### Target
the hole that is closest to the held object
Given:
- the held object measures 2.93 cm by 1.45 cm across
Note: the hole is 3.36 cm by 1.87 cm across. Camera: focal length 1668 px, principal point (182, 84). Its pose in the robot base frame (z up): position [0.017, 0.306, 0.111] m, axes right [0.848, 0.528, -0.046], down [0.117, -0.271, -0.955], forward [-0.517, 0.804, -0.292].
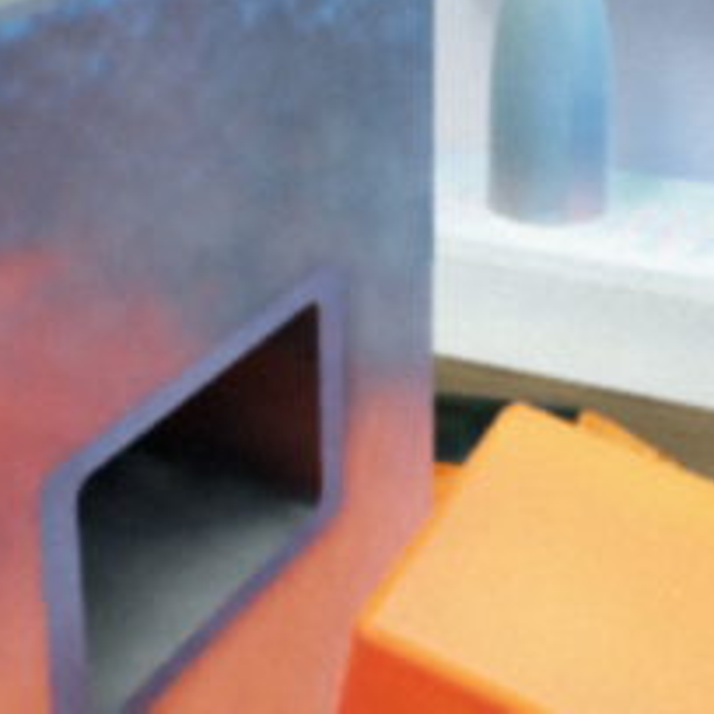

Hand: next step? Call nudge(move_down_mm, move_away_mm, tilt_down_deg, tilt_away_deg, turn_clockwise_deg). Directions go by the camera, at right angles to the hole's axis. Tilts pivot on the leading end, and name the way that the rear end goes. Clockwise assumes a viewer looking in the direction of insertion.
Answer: nudge(-1.4, -2.1, -9, -10, 3)
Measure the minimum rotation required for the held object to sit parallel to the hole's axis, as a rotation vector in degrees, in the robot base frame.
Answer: [0, -13, -3]
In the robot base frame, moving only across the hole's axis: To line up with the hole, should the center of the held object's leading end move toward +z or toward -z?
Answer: +z
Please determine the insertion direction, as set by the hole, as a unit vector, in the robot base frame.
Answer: [-1.00, 0.00, 0.00]
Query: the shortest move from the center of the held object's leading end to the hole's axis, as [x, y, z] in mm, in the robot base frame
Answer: [0.0, -0.9, 2.4]
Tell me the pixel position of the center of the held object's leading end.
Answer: (417, 576)
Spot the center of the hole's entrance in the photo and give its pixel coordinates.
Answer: (214, 496)
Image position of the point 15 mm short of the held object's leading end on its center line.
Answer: (626, 675)
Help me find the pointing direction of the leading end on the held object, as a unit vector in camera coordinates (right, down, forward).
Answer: [-0.86, -0.31, 0.40]
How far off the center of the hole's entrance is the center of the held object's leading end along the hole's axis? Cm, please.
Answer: 1.57 cm
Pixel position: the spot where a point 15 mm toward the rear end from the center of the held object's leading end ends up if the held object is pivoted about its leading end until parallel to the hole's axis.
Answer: (631, 638)
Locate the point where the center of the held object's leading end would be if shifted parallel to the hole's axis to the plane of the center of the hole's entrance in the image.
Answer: (222, 518)
